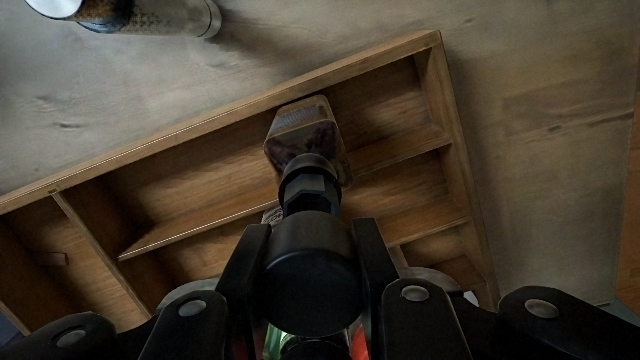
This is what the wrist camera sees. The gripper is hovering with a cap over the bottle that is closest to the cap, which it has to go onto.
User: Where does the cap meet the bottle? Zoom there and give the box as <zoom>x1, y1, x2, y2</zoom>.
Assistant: <zoom>200, 130, 380, 310</zoom>
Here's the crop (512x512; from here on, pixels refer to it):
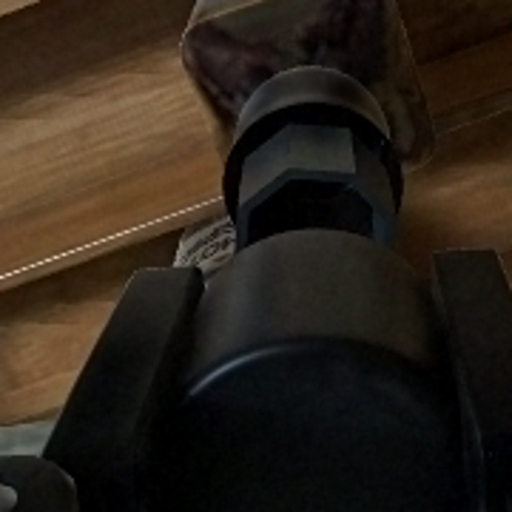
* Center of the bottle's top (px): (315, 243)
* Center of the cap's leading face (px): (317, 340)
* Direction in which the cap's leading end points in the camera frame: [-0.02, -0.37, 0.93]
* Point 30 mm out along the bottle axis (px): (319, 385)
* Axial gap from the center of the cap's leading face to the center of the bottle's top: 2.44 cm
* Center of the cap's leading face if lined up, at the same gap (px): (318, 353)
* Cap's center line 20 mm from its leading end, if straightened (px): (321, 472)
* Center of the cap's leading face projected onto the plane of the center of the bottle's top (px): (314, 232)

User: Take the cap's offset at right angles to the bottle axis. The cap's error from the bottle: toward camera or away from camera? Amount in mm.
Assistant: Toward camera, 1.6 mm.

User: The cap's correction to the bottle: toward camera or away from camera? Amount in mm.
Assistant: Away from camera, 1.6 mm.

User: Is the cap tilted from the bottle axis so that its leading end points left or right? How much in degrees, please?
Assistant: Right, 1 degree
